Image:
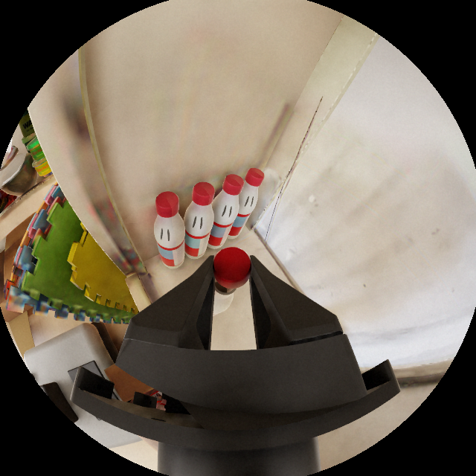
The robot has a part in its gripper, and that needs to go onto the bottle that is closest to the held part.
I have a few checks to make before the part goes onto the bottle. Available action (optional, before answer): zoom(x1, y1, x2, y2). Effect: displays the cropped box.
zoom(180, 210, 280, 310)
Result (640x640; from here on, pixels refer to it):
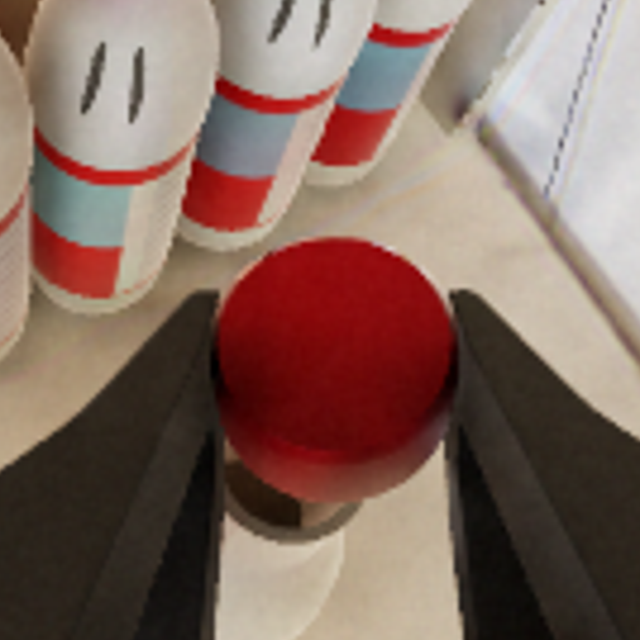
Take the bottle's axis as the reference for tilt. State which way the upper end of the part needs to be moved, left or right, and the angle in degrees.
Right, 14.6 degrees
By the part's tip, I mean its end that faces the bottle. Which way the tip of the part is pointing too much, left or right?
It points too much to the right.
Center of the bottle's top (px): [289, 463]
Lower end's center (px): [334, 391]
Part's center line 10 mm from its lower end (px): [334, 357]
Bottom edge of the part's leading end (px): [333, 505]
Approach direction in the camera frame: [-0.28, 0.49, 0.82]
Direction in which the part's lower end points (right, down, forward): [-0.03, 0.52, 0.85]
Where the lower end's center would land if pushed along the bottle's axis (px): [288, 451]
